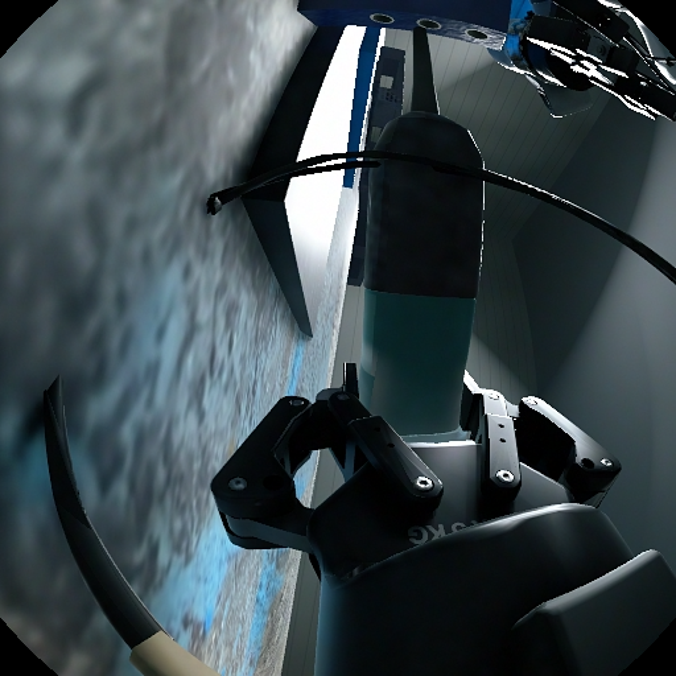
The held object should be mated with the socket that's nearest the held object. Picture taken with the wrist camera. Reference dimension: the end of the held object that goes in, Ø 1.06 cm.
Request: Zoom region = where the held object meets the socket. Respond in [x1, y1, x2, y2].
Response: [330, 0, 470, 140]
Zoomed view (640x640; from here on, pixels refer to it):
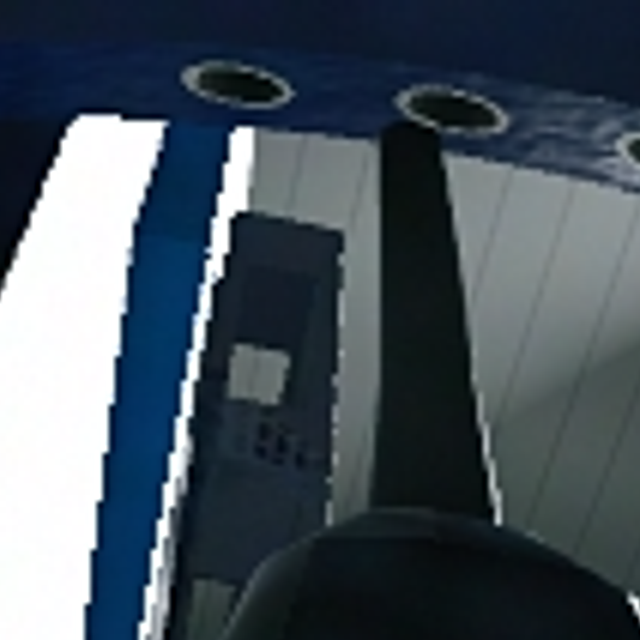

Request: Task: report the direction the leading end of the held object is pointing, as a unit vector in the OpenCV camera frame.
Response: [0.03, -0.96, -0.27]

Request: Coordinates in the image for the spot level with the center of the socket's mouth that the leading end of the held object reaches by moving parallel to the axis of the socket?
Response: [416, 103]

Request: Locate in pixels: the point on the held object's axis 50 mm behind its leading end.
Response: [431, 456]

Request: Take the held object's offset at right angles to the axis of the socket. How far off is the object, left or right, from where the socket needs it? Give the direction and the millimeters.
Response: 4.3 mm left

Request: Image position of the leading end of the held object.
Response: [409, 139]

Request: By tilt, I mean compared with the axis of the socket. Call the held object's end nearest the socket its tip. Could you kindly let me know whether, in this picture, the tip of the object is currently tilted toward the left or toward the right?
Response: The tip is tilted toward the left.

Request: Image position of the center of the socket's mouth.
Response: [452, 111]

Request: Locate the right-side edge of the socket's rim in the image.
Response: [500, 122]

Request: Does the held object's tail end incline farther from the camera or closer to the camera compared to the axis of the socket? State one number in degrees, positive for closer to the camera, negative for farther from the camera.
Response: 20
